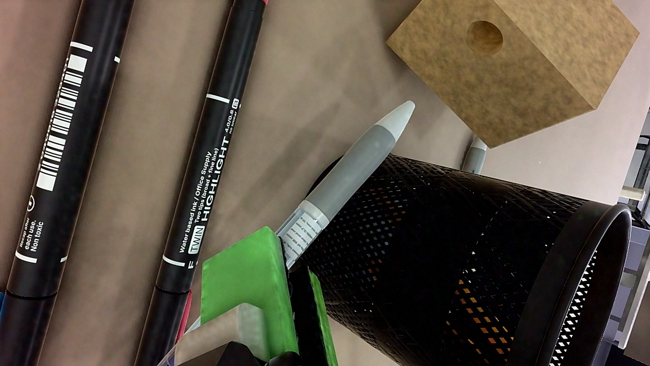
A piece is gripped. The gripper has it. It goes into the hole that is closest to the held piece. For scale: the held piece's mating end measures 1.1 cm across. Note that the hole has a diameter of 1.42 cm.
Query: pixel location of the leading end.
[411, 103]

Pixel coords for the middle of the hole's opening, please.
[483, 38]

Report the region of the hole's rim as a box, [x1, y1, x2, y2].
[464, 20, 503, 56]

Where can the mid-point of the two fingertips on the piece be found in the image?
[262, 270]

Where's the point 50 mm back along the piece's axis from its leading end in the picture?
[317, 210]

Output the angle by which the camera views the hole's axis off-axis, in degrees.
41 degrees

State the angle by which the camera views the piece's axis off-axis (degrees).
59 degrees

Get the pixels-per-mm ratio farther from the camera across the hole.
2.4

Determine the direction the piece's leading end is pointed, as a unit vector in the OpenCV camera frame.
[0.65, -0.72, 0.25]

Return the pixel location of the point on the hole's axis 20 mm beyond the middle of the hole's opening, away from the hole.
[455, 72]

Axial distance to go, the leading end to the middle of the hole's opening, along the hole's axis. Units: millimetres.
35 mm

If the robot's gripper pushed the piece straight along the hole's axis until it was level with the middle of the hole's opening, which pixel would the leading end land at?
[460, 44]

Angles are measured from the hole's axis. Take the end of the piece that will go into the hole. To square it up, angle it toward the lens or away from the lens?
Away from the lens

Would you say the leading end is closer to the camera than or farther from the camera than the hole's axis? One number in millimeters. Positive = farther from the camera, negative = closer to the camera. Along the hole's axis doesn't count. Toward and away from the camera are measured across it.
8

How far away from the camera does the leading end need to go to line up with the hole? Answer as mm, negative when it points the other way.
-8

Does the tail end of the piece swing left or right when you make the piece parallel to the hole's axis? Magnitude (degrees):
Right, 2 degrees

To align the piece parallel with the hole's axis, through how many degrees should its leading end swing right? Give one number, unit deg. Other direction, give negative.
-2
